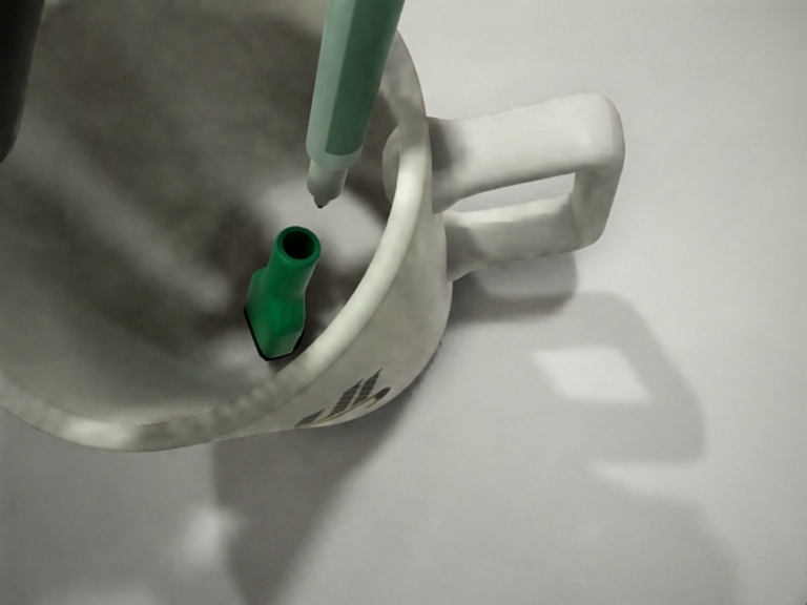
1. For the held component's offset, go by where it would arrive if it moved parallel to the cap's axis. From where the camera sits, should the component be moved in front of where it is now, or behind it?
in front
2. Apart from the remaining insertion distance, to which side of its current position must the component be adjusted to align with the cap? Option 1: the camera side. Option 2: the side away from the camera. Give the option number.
1
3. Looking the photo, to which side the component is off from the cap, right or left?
Right
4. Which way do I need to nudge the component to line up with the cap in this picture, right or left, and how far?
Left, 1.4 mm
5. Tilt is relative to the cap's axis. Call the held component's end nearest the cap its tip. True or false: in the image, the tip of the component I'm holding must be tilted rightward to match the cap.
False
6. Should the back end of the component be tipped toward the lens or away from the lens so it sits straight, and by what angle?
Away from the lens, 4°
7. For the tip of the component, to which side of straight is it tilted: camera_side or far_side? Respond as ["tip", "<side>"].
["tip", "far_side"]
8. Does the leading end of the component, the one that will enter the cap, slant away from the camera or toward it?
away
